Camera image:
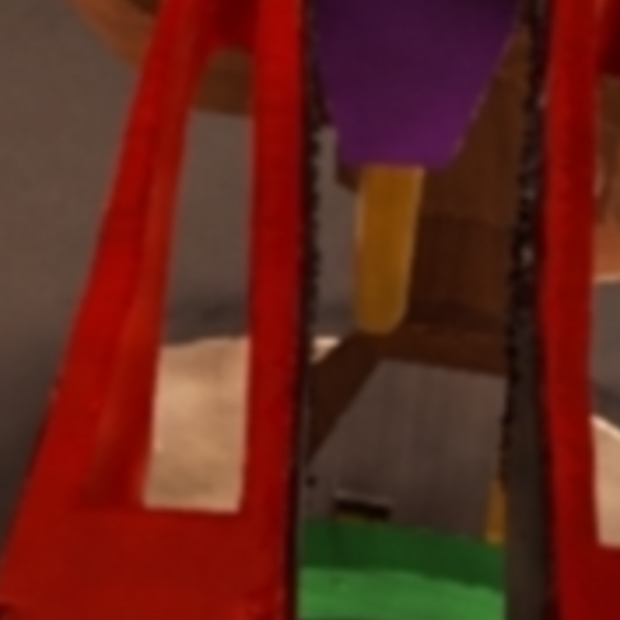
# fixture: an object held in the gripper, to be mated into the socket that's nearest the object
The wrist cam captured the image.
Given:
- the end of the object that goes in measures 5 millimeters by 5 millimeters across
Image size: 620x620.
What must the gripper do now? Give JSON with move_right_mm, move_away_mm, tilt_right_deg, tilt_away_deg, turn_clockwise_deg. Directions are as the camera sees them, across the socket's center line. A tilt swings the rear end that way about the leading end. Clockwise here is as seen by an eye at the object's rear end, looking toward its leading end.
{"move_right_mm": -0.2, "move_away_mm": -8.0, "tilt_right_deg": -1, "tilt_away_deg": 4, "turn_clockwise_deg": 7}
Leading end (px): (376, 312)
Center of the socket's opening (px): (360, 525)
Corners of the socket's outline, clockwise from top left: (337, 494), (391, 503), (383, 556), (328, 546)
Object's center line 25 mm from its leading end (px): (389, 188)
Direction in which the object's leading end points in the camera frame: [0.00, 0.58, 0.81]
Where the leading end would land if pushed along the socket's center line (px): (366, 455)
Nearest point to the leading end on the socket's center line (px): (369, 387)
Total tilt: 4°
